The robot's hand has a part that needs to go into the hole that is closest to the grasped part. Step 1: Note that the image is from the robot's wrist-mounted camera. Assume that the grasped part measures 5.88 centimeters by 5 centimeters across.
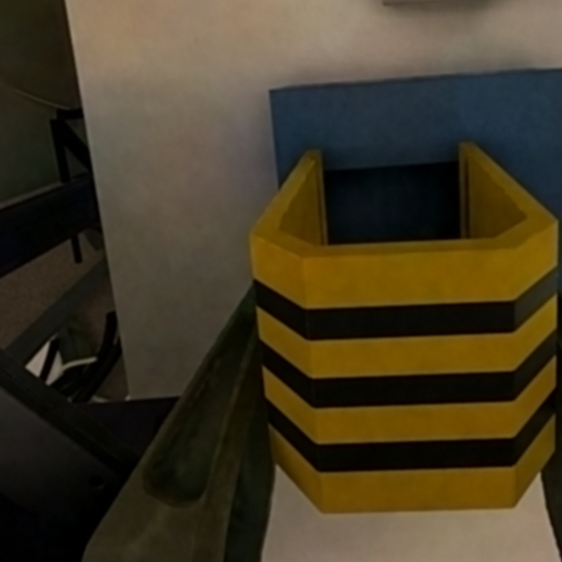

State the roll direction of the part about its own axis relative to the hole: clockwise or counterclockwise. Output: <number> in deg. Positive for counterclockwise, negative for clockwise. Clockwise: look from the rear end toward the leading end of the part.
-1.0

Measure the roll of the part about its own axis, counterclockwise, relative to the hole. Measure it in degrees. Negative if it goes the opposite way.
-1.0

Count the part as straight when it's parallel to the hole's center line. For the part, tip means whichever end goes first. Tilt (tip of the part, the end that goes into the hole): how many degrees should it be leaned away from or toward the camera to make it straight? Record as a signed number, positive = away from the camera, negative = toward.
1.8°

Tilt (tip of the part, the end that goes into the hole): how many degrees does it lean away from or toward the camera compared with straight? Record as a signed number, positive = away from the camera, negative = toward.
-1.8°

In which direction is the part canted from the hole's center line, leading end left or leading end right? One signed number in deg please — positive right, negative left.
1.3

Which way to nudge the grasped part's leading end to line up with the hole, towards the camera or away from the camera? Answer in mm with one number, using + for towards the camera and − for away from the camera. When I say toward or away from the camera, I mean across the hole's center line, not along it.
-8.9

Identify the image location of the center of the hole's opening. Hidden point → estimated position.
[395, 233]

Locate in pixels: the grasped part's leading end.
[392, 213]

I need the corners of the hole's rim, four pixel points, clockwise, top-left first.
[308, 171], [473, 160], [479, 293], [320, 304]

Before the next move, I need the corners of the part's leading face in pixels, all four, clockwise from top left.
[307, 150], [472, 141], [475, 274], [317, 280]

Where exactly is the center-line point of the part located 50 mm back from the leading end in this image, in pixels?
[400, 281]

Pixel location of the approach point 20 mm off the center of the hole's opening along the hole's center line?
[399, 255]

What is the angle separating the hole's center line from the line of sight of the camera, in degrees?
20.7°

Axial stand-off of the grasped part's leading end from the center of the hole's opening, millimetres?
2.9 mm

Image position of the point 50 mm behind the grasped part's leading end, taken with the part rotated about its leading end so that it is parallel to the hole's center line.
[403, 275]

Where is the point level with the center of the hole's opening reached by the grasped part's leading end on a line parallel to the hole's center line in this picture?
[392, 210]
